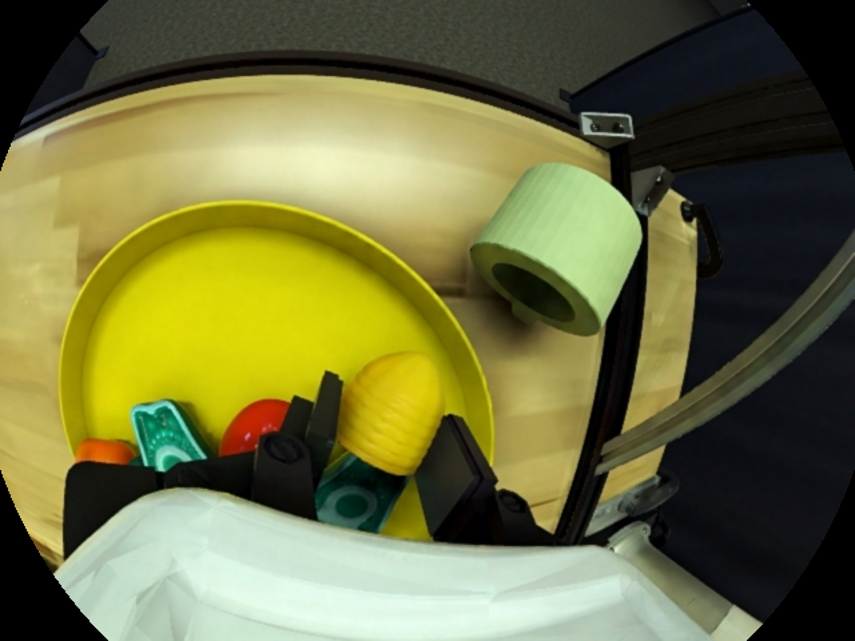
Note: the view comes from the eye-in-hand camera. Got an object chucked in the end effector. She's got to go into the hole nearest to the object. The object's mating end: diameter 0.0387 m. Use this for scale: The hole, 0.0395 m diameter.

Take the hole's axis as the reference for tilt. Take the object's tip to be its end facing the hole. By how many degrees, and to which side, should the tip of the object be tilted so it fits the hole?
3.3° to the right
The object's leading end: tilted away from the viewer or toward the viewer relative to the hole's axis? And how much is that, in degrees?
2.7 degrees away
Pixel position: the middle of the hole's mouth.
(532, 294)
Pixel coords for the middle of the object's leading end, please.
(426, 355)
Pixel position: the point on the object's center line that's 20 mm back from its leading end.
(398, 398)
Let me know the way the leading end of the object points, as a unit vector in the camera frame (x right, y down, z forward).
[0.53, -0.84, 0.12]
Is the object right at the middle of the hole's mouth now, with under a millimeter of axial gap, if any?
no
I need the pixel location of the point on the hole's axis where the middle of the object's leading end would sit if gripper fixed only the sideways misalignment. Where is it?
(471, 386)
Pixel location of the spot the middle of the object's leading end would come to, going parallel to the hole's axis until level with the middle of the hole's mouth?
(489, 263)
